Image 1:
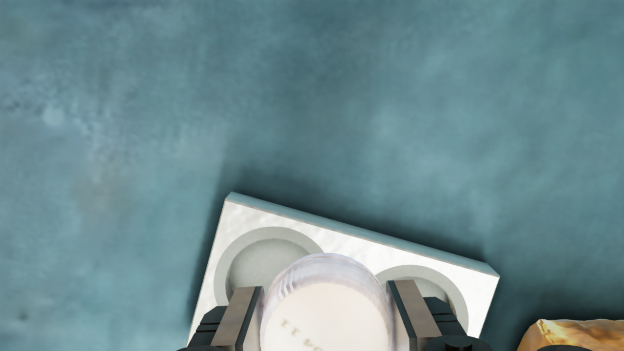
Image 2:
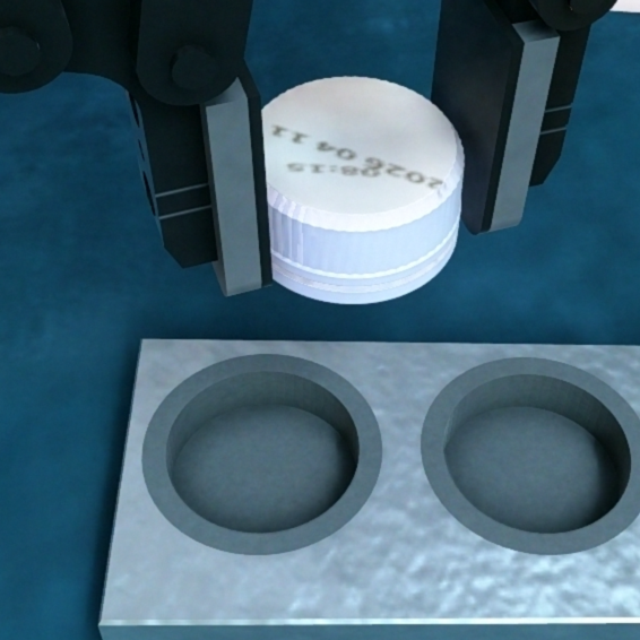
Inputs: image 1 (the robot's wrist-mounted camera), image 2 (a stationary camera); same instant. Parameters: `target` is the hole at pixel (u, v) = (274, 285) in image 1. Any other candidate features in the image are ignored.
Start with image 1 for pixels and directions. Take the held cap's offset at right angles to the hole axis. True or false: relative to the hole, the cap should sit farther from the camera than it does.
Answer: True
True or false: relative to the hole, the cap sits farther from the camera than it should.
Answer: False
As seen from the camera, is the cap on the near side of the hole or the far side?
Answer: near
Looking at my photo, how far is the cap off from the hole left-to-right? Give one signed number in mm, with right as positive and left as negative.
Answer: +16.3 mm
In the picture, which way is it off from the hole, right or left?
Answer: right
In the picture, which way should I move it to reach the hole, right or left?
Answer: left
